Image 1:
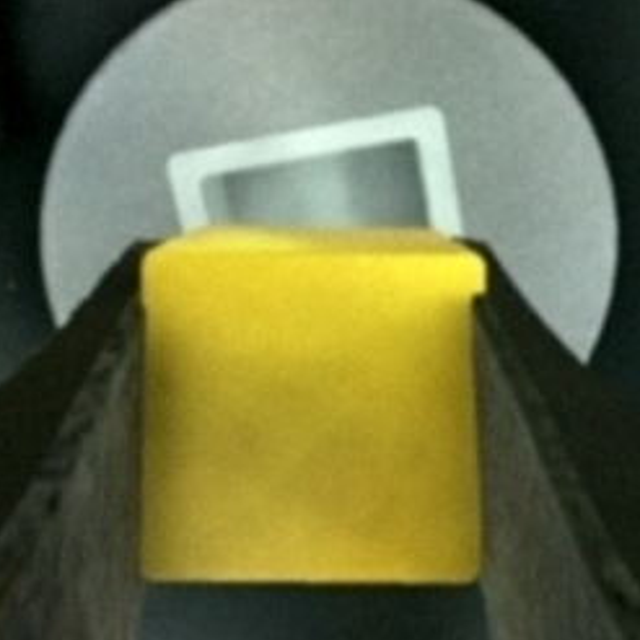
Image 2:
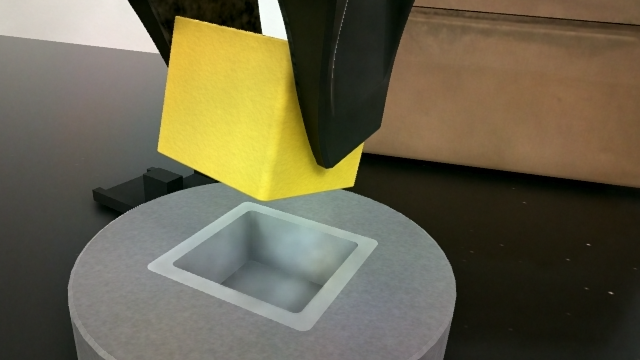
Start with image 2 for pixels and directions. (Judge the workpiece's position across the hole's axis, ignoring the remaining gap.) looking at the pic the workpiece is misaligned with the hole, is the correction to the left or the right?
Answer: to the right
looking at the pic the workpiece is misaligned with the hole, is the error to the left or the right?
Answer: to the left
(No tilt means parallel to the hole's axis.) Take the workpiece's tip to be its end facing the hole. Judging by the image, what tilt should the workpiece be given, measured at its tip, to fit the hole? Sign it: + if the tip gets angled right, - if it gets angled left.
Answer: 9°
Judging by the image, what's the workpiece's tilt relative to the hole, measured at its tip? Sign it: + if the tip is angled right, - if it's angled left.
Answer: -9°
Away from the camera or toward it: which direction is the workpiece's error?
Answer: Toward the camera.
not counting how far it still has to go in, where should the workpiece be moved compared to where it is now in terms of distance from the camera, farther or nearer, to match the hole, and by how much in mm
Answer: farther, 3 mm
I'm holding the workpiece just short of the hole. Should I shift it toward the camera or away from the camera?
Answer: I should shift it away from the camera.
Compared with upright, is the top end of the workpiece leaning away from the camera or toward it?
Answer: away
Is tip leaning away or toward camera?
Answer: toward
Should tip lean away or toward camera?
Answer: away
